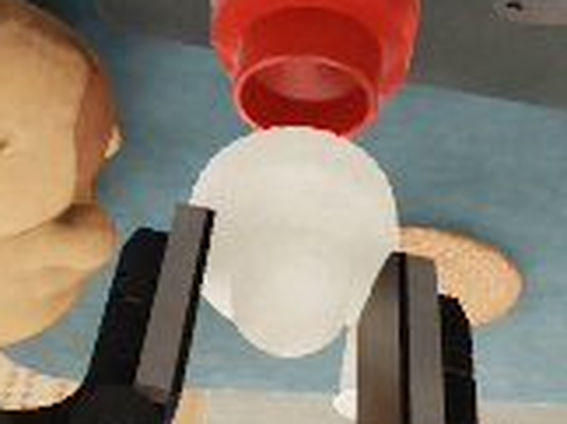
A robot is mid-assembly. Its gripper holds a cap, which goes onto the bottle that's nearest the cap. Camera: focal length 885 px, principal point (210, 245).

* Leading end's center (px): (291, 216)
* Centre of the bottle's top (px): (304, 102)
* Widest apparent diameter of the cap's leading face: 206 px
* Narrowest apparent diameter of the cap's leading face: 171 px
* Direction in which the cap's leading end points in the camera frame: [0.09, -0.57, 0.81]
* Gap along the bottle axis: 27 mm
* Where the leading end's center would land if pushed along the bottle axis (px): (304, 102)
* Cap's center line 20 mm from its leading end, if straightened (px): (280, 313)
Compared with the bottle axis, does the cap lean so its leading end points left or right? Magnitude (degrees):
3° left
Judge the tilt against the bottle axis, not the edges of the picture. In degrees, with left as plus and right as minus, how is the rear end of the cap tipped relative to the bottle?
-3°
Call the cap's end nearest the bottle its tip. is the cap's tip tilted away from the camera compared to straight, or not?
yes
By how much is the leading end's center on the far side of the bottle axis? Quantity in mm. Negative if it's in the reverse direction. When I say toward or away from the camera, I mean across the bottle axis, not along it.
0
